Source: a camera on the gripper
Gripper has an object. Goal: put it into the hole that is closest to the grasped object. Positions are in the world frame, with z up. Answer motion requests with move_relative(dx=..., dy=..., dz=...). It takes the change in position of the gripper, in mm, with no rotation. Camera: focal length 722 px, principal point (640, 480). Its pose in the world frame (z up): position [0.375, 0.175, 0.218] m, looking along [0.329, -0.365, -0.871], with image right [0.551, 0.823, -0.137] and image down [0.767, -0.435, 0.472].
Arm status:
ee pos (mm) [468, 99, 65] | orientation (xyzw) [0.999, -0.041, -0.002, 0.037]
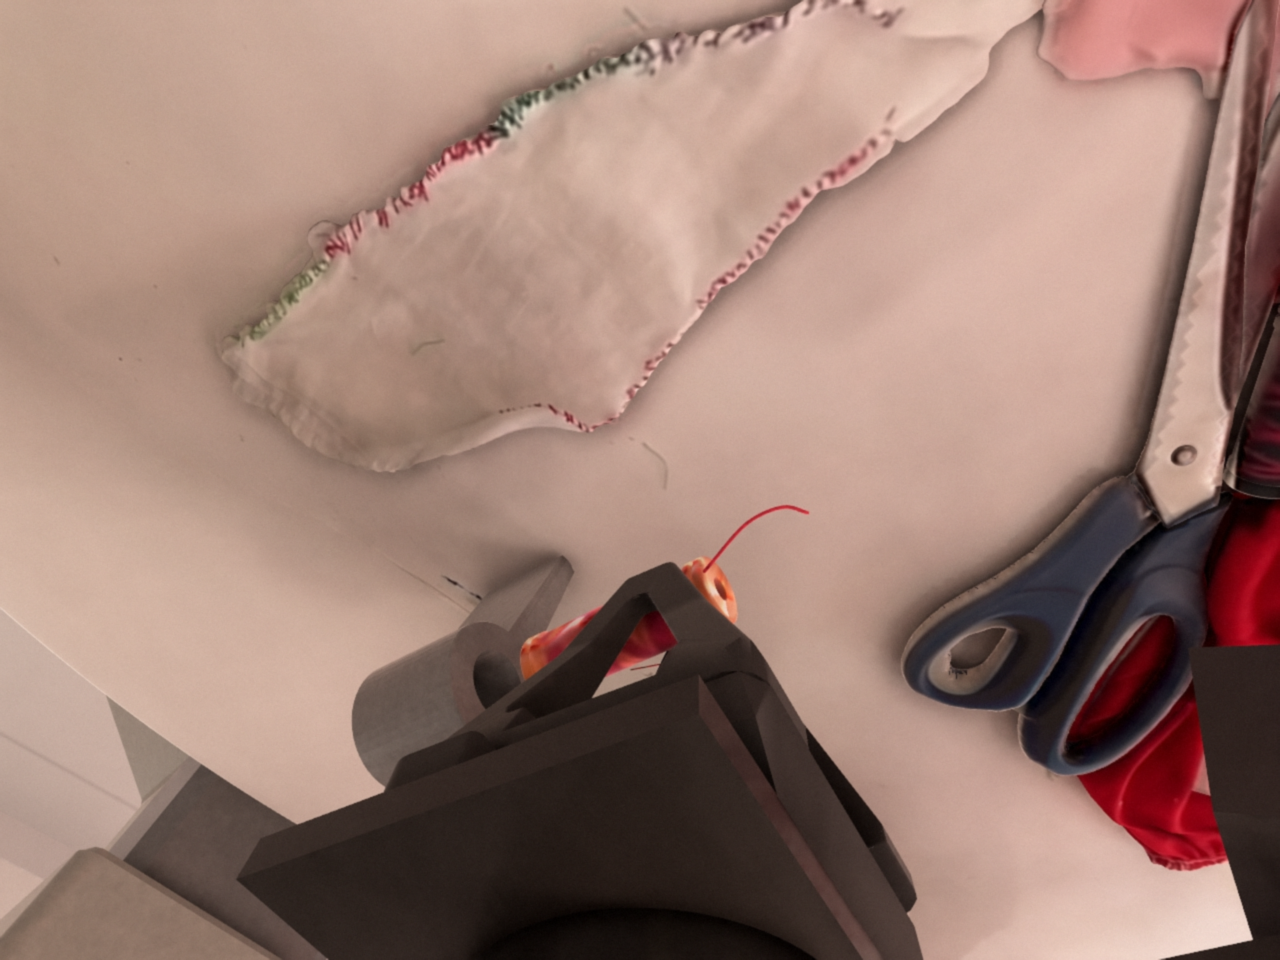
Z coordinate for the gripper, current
65
